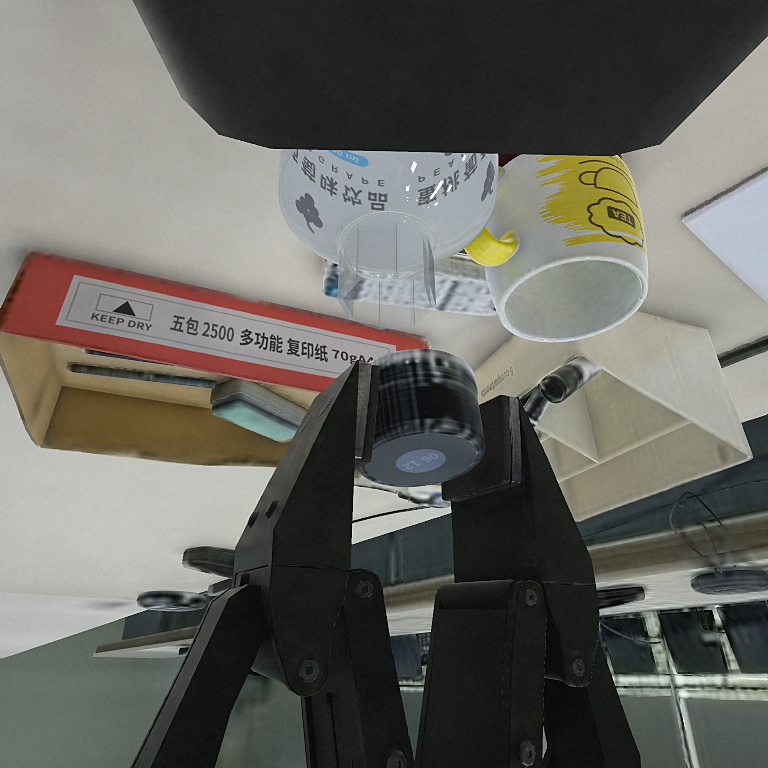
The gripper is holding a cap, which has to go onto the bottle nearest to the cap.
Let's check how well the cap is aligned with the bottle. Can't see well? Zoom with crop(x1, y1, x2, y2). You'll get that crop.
crop(250, 210, 600, 560)
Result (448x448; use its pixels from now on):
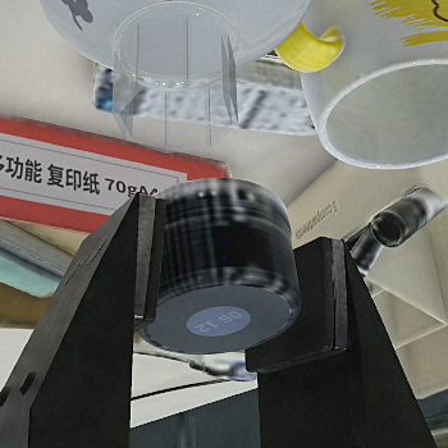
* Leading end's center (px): (205, 227)
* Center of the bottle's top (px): (175, 119)
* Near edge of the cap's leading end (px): (204, 176)
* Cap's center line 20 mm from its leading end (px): (218, 320)
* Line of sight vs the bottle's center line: 54°
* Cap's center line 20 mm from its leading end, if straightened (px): (208, 326)
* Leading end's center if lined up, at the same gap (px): (176, 224)
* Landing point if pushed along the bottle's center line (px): (202, 124)

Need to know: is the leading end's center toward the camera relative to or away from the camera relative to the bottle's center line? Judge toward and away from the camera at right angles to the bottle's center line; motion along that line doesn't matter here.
Away

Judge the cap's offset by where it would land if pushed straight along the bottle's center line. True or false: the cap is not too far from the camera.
False

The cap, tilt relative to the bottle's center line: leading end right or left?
Left

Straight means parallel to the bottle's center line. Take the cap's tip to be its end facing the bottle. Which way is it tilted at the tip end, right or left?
left

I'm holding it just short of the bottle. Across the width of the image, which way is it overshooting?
To the right.

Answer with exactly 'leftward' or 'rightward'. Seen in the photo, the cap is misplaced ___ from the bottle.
rightward

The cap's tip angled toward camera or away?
away

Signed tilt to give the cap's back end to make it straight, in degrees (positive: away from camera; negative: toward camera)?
+7°
